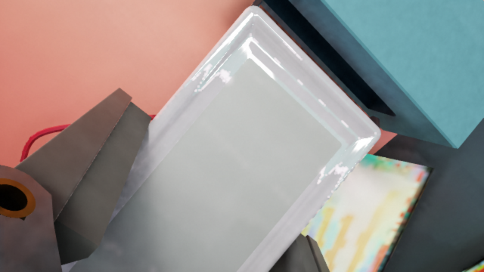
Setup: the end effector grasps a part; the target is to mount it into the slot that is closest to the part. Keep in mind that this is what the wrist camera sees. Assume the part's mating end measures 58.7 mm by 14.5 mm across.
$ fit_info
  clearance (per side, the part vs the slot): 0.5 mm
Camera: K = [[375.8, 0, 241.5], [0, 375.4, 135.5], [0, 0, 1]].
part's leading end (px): (323, 62)
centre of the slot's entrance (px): (327, 55)
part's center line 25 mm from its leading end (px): (271, 124)
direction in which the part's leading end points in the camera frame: [0.64, -0.77, 0.01]
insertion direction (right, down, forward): [0.65, -0.76, 0.03]
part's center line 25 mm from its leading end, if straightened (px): (271, 123)
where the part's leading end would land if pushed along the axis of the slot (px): (331, 52)
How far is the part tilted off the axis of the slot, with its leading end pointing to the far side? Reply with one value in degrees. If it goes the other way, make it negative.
-2
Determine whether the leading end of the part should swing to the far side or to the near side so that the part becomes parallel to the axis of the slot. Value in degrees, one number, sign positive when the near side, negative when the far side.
-2
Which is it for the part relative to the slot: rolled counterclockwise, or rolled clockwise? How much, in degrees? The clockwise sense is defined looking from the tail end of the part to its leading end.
1° clockwise
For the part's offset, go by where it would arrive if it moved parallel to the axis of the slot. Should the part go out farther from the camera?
Yes
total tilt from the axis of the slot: 2°
